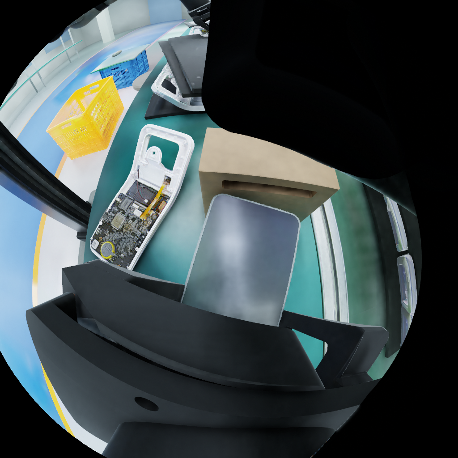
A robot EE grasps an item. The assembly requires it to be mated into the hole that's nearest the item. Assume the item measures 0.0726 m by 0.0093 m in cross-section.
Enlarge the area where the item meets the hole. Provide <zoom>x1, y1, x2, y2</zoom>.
<zoom>170, 150, 360, 340</zoom>
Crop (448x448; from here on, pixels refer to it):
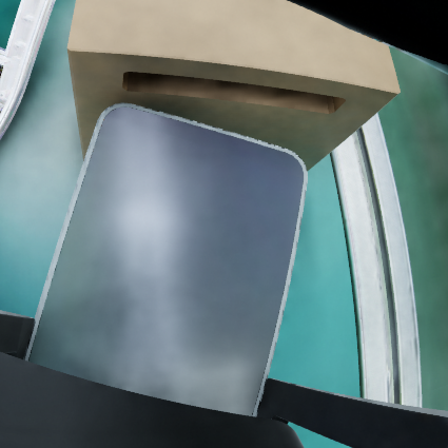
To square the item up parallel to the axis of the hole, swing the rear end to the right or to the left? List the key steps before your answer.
Leading end at (209, 130)
50 mm back along its center line: (173, 275)
If it were straight, that would be at (207, 279)
The difference has a component of 34.5 px to the left
At about 3.26 px/mm, that's 34.5 / 3.26 = 10.6 mm
Its rear end leans asin(10.6 / 50) = 12° that way, so its leading end points to the right
Final answer: right
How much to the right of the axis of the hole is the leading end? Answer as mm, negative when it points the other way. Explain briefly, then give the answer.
Leading end at (209, 130), hole at (238, 92)
Gap along the axis ≈ 8.3 mm
Pushed straight in, it lands at (208, 108)
Its miss has a component of 30.6 px to the left
Scale that way ≈ 2.97 px/mm
Offset = 30.6 / 2.97 = 10.3 mm
Final answer: -10.3
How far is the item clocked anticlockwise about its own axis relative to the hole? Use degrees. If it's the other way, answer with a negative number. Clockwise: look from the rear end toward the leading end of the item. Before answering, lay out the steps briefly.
Across its leading end, its midline runs from (117, 105) to (296, 156)
Matched to the hole, that would run from (117, 104) to (295, 157)
So it's rolled about 0°
Final answer: 0
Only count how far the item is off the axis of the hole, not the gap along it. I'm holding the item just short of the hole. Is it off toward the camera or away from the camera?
It's off away from the camera.
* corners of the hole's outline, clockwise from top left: (123, 71), (347, 98), (332, 114), (122, 90)
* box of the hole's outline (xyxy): [122, 71, 347, 114]
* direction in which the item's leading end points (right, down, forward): [0.26, -0.92, 0.28]
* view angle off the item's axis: 64°
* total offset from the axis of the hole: 14.7 mm
